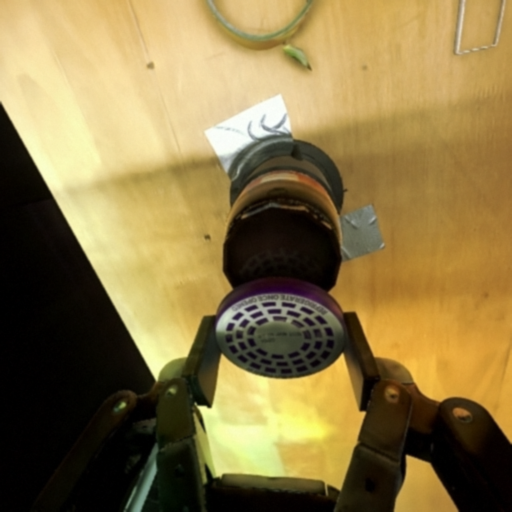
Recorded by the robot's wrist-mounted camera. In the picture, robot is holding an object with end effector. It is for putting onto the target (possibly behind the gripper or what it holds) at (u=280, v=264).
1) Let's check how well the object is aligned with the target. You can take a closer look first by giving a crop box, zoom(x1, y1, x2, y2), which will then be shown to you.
zoom(170, 160, 460, 450)
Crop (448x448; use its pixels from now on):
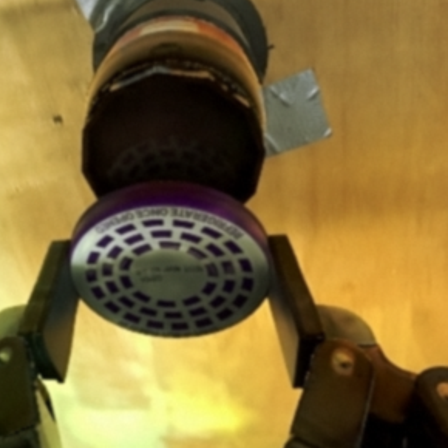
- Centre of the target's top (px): (170, 162)
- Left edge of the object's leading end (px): (71, 251)
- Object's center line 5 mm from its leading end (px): (168, 269)
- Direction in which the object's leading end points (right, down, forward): [0.09, -0.55, 0.83]
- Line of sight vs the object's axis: 49°
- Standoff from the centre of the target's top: 9.4 mm
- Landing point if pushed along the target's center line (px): (169, 239)
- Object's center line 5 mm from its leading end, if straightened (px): (167, 268)

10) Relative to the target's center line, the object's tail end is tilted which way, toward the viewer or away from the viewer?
Away

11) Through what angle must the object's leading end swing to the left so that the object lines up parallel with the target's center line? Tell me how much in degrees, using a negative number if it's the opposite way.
-1

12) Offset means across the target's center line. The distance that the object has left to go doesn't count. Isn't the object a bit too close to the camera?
No
